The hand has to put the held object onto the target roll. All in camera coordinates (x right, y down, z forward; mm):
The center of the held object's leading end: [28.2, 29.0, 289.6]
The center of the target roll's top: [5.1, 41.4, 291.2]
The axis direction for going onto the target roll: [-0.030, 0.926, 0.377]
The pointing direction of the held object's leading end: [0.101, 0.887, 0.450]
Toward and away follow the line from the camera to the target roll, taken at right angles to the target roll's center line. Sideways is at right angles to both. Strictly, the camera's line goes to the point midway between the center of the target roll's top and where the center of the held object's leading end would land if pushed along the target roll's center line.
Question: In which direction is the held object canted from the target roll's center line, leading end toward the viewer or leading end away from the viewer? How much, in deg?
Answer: away, 5 deg

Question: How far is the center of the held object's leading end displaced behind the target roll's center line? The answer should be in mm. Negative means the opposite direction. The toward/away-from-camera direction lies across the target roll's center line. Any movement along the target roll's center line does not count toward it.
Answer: 5.0

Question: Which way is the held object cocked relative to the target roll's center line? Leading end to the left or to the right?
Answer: right

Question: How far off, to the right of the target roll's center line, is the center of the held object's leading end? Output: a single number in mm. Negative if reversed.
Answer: 22.4
